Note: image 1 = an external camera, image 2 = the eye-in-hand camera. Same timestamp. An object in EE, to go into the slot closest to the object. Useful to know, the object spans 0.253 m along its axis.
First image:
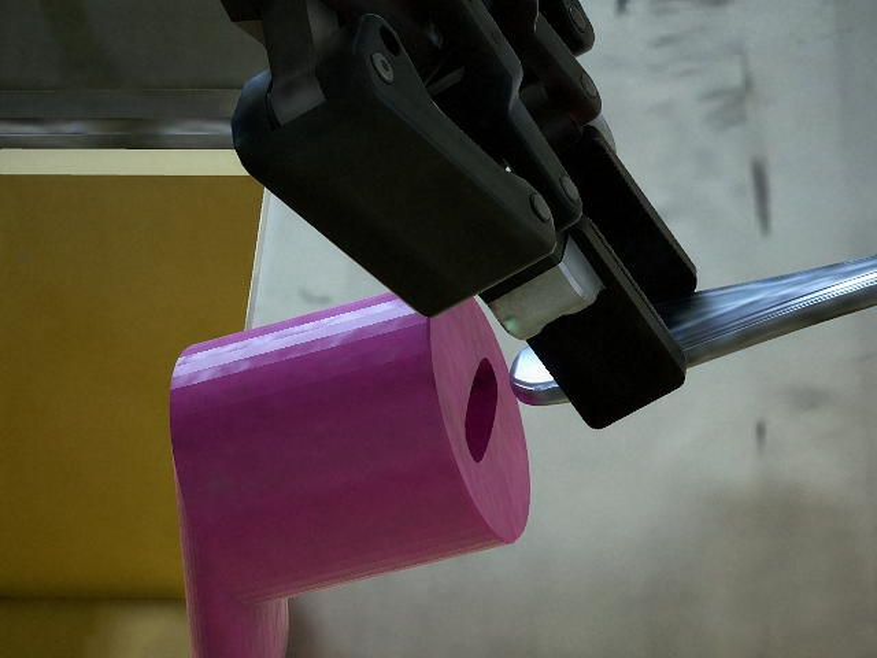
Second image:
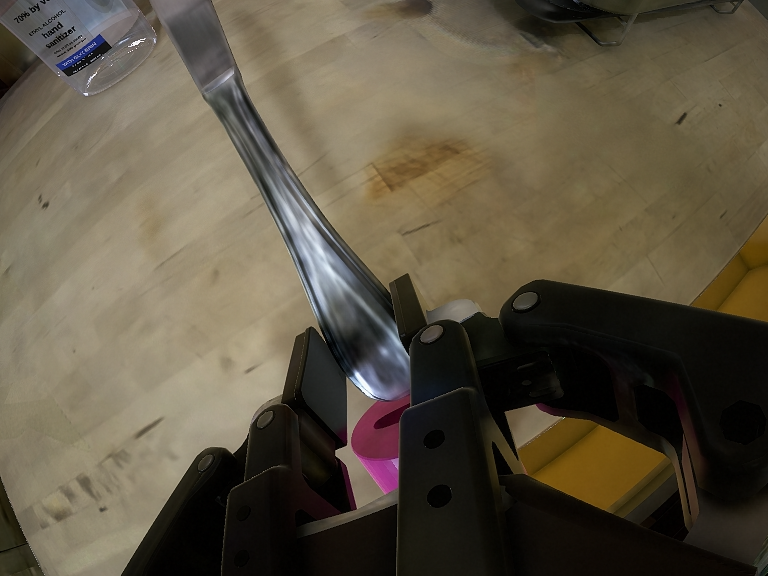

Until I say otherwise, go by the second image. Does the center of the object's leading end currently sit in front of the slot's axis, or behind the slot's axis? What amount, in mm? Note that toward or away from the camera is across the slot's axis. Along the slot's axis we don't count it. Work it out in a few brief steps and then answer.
The second image: leading end at [407, 396], slot at [412, 408]
The first image: leading end at [510, 378], slot at [481, 409]
Let g be the gap along the axis, d the offset away from the second image's camera, and s the offset to the right in the second image
s ≈ 0.6 mm
In the second image it looks 4.7 mm out along the axis: 0.9 g + 0.44 d = 4.7
In the first image it looks -4.2 mm across the axis (down is positive): 0.76 d + 0.65 s = -4.2
Solving: g = 8.2 mm, d = -6.0 mm
=> In front, 6.0 mm
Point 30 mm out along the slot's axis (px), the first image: [629, 371]
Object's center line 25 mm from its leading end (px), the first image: [634, 345]
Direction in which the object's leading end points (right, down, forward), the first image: [-0.93, 0.26, 0.27]
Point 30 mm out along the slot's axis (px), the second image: [371, 339]
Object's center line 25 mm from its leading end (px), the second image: [369, 335]
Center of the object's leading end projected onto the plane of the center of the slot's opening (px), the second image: [418, 414]
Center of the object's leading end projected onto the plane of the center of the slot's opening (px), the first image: [469, 389]
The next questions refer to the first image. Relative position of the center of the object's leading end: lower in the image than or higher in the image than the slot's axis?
Higher
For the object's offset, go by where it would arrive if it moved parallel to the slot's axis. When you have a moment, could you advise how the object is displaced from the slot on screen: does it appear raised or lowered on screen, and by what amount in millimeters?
Raised, 4.3 mm
